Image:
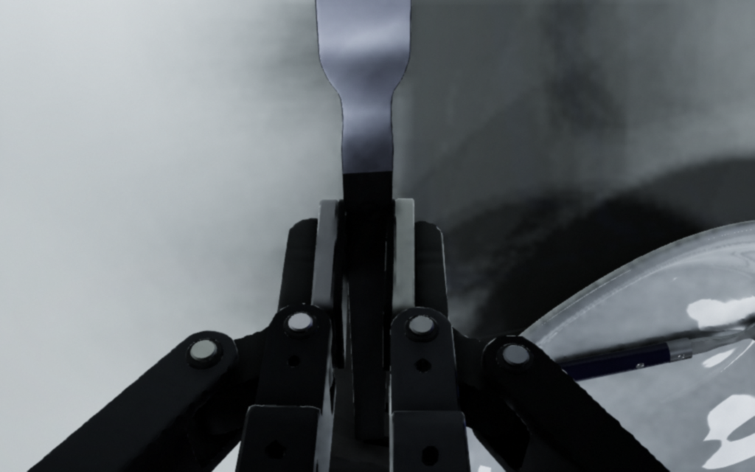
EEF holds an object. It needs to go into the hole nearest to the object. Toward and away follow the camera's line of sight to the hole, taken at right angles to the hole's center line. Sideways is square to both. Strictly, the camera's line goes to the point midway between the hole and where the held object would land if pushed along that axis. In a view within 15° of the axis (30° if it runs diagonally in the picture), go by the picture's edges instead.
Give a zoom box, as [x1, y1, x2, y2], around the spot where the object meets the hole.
[320, 350, 420, 450]
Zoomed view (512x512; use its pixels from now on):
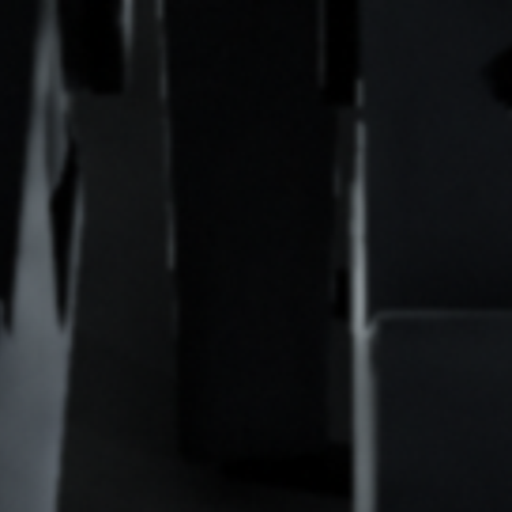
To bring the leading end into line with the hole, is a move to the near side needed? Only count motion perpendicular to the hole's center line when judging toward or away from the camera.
no
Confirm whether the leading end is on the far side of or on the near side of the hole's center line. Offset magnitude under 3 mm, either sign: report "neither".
neither
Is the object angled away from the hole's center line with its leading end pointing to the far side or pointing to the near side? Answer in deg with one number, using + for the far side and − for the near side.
6
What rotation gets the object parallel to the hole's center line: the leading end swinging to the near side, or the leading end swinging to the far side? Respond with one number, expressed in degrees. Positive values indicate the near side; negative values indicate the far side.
6
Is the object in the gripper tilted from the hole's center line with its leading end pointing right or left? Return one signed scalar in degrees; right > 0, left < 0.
14
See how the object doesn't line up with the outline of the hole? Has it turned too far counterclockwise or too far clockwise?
counterclockwise
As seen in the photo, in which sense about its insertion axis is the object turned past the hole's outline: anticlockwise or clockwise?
anticlockwise
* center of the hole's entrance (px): [299, 463]
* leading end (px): [253, 451]
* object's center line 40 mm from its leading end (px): [250, 81]
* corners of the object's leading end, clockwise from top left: [179, 439], [322, 426], [327, 463], [182, 475]
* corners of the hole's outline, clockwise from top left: [223, 422], [376, 450], [375, 504], [220, 476]
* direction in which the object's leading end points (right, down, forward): [0.00, 0.75, 0.67]
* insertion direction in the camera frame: [-0.26, 0.73, 0.64]
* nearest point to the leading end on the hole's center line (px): [305, 450]
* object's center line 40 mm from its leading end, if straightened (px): [423, 90]
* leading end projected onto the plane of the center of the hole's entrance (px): [247, 463]
